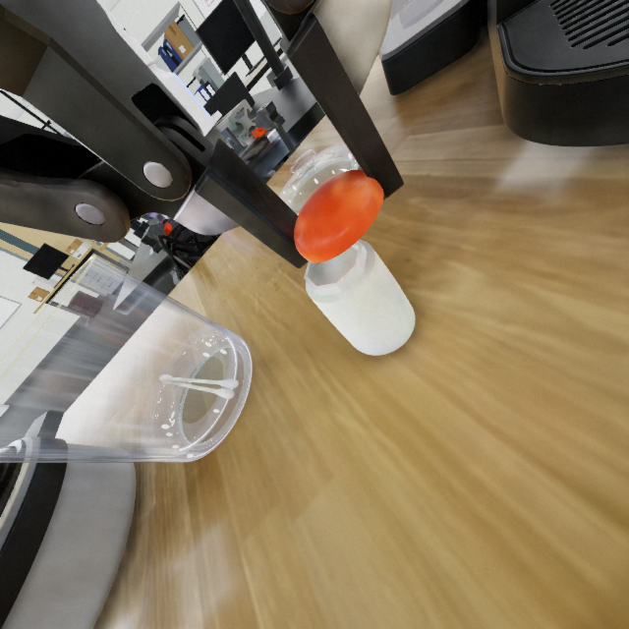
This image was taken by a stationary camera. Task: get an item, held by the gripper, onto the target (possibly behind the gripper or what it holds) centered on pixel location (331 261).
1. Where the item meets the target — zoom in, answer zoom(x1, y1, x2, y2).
zoom(220, 160, 450, 390)
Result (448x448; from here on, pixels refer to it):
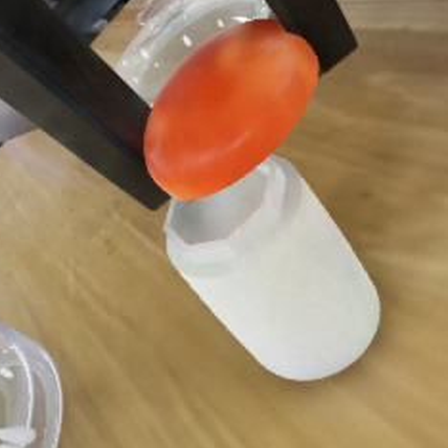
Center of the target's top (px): (217, 198)
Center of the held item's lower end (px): (232, 123)
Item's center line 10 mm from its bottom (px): (190, 73)
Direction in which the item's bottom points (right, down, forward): [0.66, 0.47, 0.59]
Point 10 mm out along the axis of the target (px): (187, 159)
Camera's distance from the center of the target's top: 8.3 cm
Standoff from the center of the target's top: 11 mm
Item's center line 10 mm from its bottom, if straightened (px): (199, 69)
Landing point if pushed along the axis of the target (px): (263, 172)
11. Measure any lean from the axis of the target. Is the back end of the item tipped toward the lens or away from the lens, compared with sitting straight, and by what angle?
Away from the lens, 6°
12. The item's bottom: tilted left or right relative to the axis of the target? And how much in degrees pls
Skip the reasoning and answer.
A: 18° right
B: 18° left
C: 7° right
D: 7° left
C
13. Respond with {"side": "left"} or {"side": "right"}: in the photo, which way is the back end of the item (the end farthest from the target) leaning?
{"side": "left"}
